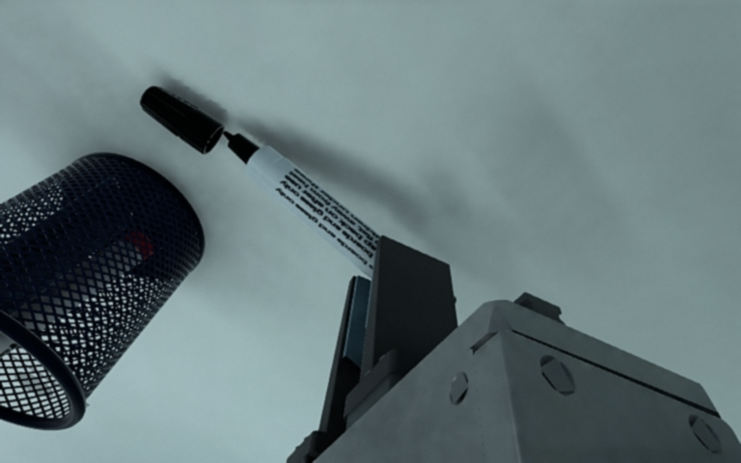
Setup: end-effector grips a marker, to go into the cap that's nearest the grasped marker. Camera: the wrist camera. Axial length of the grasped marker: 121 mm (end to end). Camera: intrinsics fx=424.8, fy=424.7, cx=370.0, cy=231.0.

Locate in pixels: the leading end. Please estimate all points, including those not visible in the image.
[224, 132]
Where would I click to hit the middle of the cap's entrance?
[214, 140]
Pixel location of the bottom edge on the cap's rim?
[205, 152]
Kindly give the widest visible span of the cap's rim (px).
31
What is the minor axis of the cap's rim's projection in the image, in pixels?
7
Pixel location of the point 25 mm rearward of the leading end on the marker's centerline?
[267, 167]
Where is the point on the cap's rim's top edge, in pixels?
[222, 127]
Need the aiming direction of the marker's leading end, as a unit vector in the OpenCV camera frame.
[-0.77, -0.63, 0.12]
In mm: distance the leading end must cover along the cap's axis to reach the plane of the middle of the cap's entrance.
2.8 mm
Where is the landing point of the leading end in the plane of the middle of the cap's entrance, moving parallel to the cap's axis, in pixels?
[219, 128]
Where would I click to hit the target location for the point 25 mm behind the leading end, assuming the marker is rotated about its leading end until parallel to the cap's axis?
[274, 165]
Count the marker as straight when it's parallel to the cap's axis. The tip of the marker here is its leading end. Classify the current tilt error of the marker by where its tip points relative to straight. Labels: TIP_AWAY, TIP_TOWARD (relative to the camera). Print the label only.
TIP_AWAY
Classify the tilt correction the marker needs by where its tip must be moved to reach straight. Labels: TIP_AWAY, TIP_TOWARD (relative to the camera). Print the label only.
TIP_TOWARD
